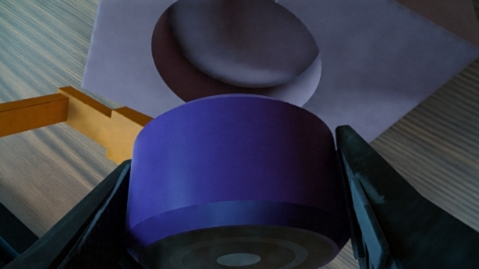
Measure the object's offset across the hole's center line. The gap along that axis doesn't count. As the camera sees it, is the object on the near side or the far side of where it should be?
the near side
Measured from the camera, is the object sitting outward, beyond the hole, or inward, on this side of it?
Inward
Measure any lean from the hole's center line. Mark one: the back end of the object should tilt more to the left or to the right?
left
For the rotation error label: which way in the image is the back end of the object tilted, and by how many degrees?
Right, 14°
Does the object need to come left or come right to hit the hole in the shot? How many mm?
Left, 4.9 mm
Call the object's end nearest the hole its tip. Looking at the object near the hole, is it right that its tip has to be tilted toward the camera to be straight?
No
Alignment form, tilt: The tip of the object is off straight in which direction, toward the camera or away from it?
The tip is off straight by 4° toward the camera.
